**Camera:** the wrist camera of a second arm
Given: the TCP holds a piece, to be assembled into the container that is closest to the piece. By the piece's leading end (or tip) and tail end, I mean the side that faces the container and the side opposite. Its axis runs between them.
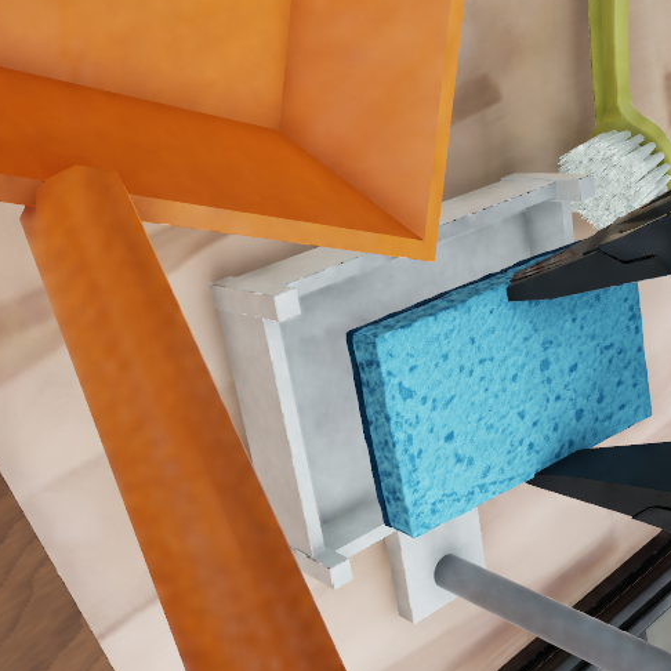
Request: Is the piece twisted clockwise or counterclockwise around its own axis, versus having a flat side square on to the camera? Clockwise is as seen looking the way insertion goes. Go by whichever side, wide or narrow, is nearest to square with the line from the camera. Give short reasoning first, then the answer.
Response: Across its leading end, its midline runs from (476, 276) to (508, 464)
Square to the camera, that would run from (515, 274) to (470, 471)
So it's rolled about 29° counterclockwise
Answer: Counterclockwise
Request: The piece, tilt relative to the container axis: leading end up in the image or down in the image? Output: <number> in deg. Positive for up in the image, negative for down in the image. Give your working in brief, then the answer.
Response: Leading end at (492, 373)
10 mm back along its center line: (515, 378)
If it were straight, that would be at (517, 379)
The difference has a component of 0.5 px up in the image
At about 3.26 px/mm, that's 0.5 / 3.26 = 0.2 mm
Its tail end leans asin(0.2 / 10) = 1° that way, so its leading end points down in the image
Answer: -1
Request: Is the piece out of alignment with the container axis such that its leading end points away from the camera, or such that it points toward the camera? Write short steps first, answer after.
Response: If it were straight, the piece would be seen about 48° from end-on
It's seen about 43° from end-on
Its tail end leans 48 - 43 = 5° toward the camera, so its leading end points away from the camera
Answer: Away
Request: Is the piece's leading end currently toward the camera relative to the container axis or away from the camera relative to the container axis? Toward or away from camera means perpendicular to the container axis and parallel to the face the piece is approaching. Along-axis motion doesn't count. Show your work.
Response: Leading end at (492, 373), container at (448, 367)
Gap along the axis ≈ 23.8 mm
Pushed straight in, it lands at (440, 361)
Its miss has a component of 9.8 px toward the camera
Scale that way ≈ 2.1 px/mm
Offset = 9.8 / 2.1 = 4.7 mm
Answer: Toward
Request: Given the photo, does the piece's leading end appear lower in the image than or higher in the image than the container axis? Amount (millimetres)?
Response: Higher, 1.4 mm
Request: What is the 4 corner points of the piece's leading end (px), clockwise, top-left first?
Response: (339, 330), (595, 230), (618, 409), (382, 527)
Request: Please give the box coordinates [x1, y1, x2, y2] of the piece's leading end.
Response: [339, 230, 618, 527]
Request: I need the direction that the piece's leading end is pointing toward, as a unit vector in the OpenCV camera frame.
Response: [-0.48, -0.17, 0.86]
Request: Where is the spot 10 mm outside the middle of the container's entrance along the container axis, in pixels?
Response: (470, 372)
